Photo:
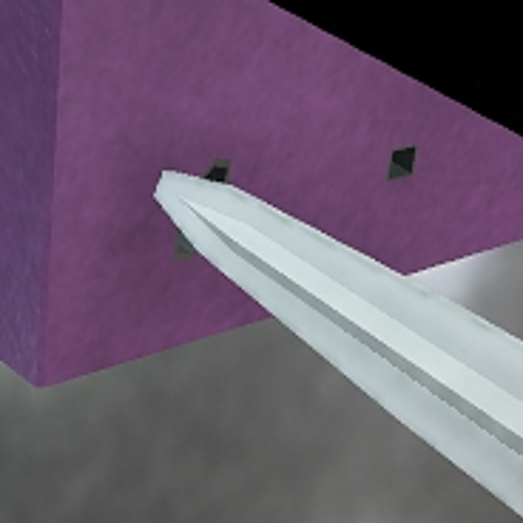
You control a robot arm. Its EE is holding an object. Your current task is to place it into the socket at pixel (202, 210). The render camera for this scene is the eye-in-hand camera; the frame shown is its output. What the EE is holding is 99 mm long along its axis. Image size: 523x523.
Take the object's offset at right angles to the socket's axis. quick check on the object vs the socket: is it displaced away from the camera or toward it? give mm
toward the camera, 10.9 mm
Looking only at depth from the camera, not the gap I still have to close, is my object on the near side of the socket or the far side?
It's on the near side.
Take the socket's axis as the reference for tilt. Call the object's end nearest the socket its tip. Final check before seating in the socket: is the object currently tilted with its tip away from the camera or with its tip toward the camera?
It is tilted with its tip 4° toward the camera.
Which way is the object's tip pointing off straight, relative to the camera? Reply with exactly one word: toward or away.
toward
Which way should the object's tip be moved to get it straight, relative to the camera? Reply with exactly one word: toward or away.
away
